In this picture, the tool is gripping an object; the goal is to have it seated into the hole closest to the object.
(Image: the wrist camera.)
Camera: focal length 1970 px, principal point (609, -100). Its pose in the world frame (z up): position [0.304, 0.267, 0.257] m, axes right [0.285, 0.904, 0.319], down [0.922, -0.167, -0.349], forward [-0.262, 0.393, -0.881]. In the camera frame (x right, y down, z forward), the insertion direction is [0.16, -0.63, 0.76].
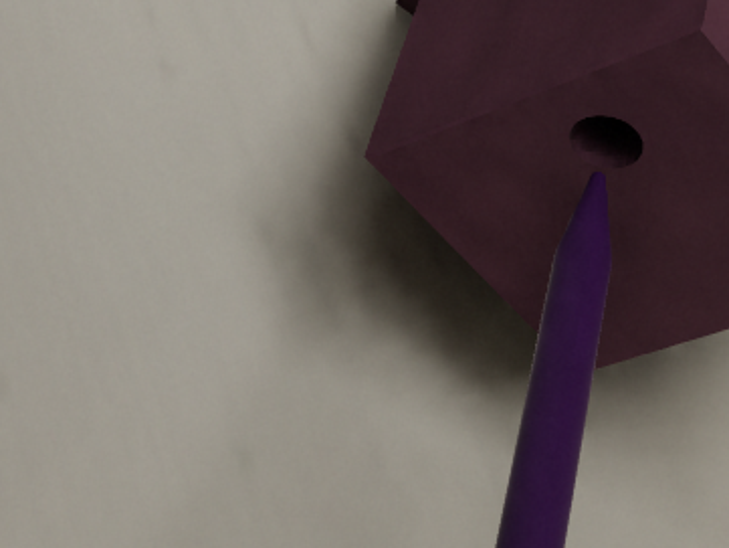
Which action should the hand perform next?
Tilt the object's rear end 6.3° further from the camera, pivoting on its leading end. Then guide it straight in.
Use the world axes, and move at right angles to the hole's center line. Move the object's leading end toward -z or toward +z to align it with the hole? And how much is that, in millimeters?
+z, 0.6 mm
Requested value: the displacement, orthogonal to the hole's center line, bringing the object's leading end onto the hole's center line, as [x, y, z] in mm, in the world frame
[-0.3, 0.0, 0.6]
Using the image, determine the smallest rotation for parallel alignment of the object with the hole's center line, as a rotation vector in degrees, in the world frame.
[4, 5, 0]
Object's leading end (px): (598, 176)
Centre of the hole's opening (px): (606, 142)
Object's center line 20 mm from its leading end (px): (573, 310)
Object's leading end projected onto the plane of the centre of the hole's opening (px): (605, 146)
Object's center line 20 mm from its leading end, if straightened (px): (565, 323)
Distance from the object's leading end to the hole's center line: 0.7 mm
